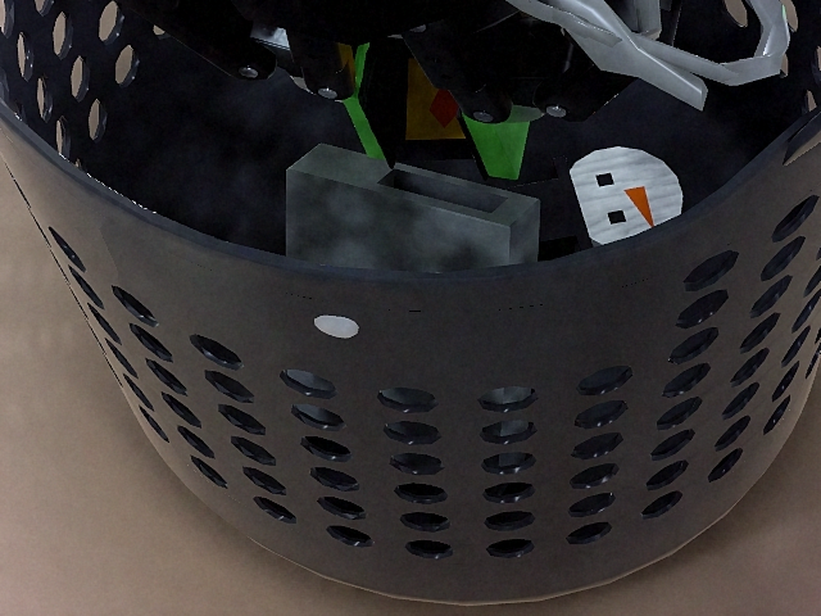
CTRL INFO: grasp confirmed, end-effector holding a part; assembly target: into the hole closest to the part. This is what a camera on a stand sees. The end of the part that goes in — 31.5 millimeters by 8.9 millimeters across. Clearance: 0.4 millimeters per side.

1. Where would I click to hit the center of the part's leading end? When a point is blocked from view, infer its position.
(440, 153)

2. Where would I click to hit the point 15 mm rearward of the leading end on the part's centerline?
(443, 98)

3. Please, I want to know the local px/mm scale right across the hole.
4.0

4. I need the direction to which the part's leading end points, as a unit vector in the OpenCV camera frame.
[-0.03, 0.87, 0.48]

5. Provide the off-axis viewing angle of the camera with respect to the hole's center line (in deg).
63 degrees

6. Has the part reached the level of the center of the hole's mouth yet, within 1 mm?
no

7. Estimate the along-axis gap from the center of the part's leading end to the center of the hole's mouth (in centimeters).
1.03 cm

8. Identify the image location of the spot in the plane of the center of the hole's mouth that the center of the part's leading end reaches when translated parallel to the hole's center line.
(439, 190)

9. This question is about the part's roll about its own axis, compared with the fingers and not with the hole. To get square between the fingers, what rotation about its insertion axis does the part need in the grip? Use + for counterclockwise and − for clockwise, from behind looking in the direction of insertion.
-23°

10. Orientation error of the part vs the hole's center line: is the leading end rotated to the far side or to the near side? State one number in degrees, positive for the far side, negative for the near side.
0

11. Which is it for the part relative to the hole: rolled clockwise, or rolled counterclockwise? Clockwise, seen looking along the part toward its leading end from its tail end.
counterclockwise
